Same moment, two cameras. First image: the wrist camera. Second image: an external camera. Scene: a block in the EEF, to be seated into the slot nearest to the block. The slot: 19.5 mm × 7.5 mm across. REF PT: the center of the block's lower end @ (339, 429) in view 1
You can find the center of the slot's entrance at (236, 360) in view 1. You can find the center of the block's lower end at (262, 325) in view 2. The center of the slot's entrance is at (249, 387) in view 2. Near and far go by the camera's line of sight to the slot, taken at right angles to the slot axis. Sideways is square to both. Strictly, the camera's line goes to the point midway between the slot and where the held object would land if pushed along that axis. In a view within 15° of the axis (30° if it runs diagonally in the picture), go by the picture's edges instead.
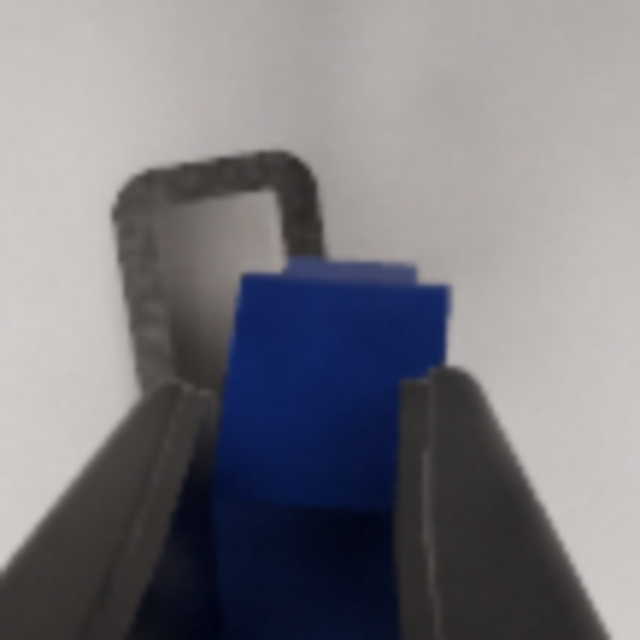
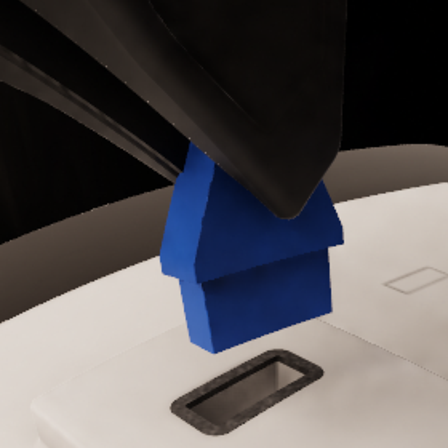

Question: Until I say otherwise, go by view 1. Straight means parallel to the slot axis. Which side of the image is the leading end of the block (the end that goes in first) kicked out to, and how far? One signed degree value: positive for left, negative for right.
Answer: -10°
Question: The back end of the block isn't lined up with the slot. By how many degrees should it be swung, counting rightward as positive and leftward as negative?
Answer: +10°
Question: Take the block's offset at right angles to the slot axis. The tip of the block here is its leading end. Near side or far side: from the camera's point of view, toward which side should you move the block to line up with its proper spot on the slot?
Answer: Near side
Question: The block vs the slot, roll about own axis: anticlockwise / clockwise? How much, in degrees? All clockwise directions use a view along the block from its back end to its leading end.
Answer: clockwise, 11°
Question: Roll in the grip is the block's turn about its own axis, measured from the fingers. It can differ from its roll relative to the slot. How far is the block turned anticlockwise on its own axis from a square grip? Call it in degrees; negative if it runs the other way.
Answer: -7
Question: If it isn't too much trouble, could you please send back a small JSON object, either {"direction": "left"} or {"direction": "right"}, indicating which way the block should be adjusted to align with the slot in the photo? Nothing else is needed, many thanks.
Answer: {"direction": "left"}
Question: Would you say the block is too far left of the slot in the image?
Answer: No
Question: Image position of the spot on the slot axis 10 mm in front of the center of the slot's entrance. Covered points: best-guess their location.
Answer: (253, 405)
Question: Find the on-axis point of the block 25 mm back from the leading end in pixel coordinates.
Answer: (312, 606)
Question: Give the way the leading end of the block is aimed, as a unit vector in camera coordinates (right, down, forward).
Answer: [0.16, -0.35, 0.92]
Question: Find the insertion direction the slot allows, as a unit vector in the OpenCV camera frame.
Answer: [-0.02, -0.33, 0.95]
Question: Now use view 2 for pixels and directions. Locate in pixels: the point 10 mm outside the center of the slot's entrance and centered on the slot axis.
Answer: (248, 328)
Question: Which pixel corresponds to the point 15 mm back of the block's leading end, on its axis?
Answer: (249, 214)
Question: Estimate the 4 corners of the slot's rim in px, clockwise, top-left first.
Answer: (183, 405), (277, 354), (311, 371), (217, 426)
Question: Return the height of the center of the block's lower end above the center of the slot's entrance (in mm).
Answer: 12 mm
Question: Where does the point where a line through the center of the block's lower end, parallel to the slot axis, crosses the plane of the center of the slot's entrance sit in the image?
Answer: (262, 402)
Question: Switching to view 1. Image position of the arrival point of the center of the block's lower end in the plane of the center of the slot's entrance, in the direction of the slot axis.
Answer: (310, 370)
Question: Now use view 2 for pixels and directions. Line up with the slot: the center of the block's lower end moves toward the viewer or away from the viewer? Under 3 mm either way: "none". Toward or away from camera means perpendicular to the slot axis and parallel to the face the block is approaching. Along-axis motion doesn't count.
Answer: away
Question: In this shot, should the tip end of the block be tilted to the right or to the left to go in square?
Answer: It should be tilted to the left.
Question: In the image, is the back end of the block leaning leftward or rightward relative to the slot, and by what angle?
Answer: Leftward, 7°
